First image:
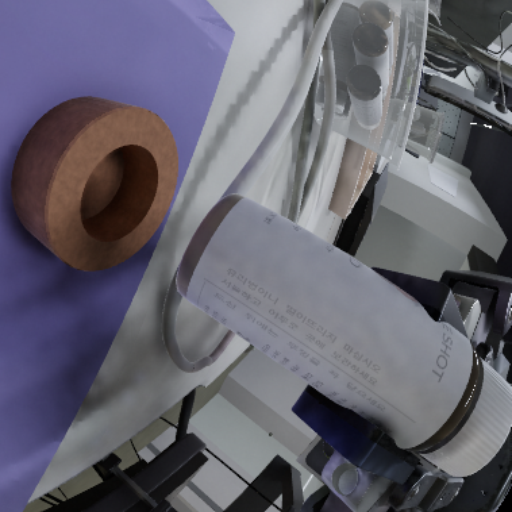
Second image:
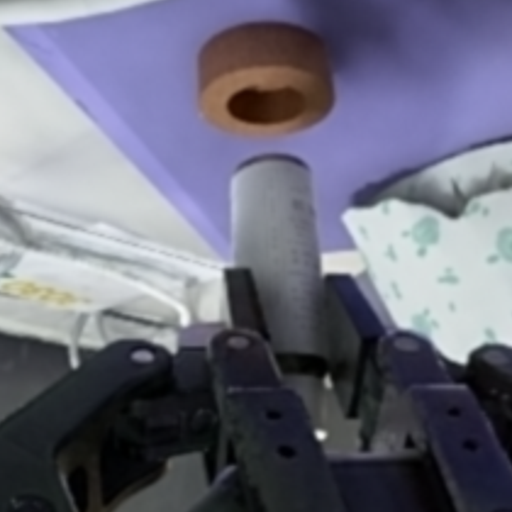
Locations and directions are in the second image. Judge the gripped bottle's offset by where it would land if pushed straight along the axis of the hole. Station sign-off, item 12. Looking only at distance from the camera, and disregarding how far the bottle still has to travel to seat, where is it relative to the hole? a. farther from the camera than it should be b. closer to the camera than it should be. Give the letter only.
b
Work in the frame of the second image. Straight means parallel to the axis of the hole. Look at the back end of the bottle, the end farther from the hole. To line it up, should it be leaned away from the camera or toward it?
Away
